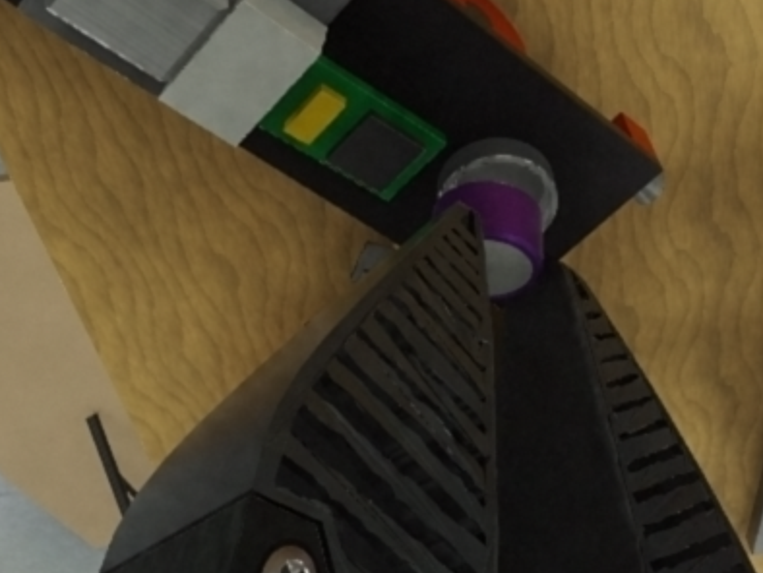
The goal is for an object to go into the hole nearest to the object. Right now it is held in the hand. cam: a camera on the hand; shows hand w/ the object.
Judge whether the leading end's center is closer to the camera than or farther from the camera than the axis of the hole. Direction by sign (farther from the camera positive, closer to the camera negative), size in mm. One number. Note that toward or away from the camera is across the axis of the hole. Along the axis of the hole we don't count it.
-11
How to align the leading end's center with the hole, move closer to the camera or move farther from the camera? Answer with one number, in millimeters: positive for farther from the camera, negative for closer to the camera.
11
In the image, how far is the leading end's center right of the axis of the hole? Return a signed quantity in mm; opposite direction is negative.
-2
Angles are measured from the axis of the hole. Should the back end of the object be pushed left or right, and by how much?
Right, 8°
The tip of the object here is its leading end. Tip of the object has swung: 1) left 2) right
2
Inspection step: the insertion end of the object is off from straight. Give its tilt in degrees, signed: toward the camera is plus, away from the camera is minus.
11°
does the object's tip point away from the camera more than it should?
no
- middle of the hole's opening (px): [498, 205]
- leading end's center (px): [487, 213]
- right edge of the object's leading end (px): [542, 213]
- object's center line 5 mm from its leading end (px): [486, 240]
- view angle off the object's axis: 53 deg
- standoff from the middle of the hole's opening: 15 mm
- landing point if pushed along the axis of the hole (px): [481, 158]
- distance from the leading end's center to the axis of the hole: 12 mm
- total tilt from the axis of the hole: 14 deg
